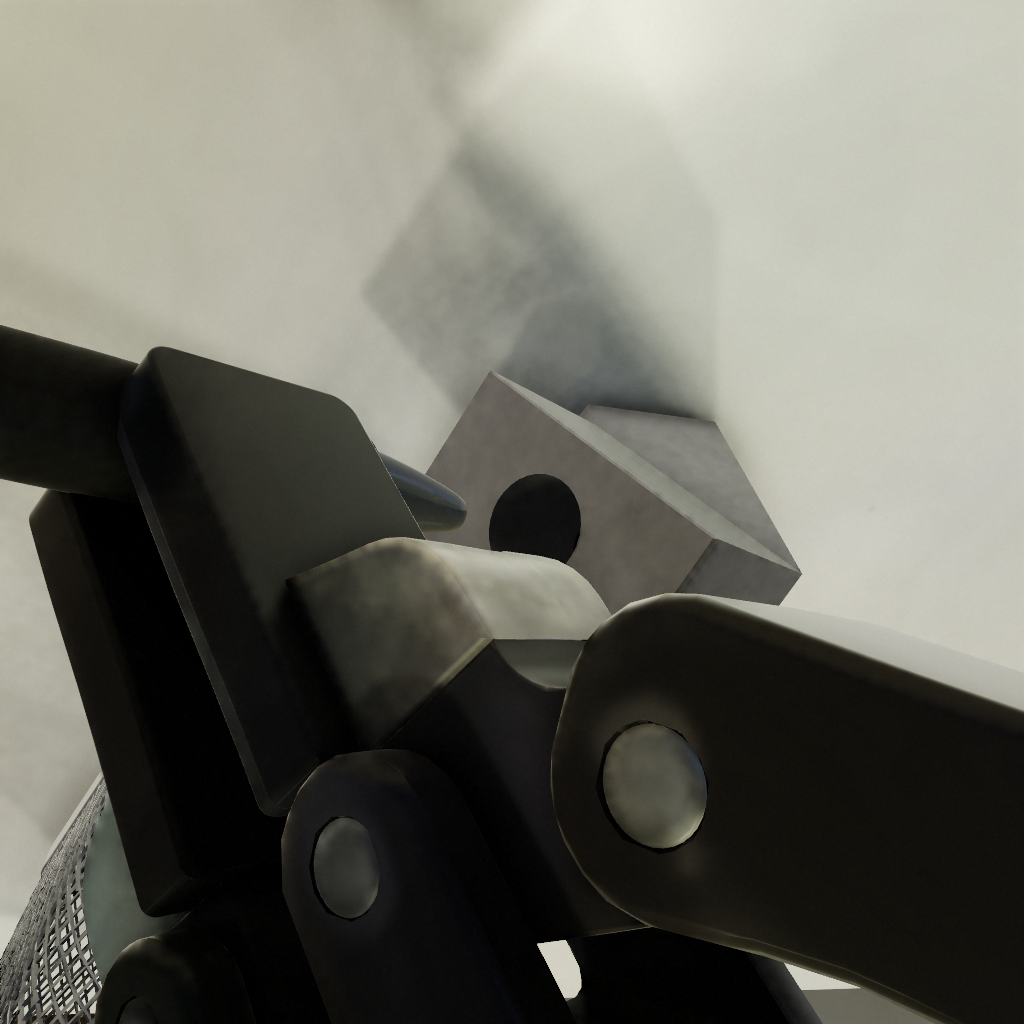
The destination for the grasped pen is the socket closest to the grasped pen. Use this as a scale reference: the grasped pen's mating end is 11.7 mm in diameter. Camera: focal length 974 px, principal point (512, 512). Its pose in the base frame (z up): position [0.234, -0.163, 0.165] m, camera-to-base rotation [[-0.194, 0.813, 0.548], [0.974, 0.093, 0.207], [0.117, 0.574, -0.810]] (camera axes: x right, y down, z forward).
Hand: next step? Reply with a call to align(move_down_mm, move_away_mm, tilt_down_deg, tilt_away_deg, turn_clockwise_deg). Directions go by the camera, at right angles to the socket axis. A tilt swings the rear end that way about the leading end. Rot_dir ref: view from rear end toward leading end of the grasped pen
align(-1.3, 11.3, -2, -4, 0)

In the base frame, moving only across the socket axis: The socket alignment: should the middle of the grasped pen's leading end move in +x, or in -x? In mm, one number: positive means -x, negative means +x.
-2

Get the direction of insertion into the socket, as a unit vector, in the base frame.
[0.48, 0.73, -0.48]

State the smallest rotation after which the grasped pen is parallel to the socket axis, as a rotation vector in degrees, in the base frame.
[-3, 0, -3]

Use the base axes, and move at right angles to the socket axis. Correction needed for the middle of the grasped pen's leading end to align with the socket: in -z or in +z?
-z

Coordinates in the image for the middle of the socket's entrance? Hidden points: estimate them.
(533, 527)

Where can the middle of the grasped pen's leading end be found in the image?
(455, 513)

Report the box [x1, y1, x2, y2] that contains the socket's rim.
[489, 473, 580, 581]

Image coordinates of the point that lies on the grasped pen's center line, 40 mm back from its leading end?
(140, 431)

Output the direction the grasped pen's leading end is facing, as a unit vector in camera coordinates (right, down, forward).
[0.62, 0.18, 0.76]

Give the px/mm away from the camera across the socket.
5.5

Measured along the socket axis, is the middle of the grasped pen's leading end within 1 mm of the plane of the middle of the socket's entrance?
No

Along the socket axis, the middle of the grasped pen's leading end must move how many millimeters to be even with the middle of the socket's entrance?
32 mm

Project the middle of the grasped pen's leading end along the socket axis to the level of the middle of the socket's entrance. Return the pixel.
(592, 555)
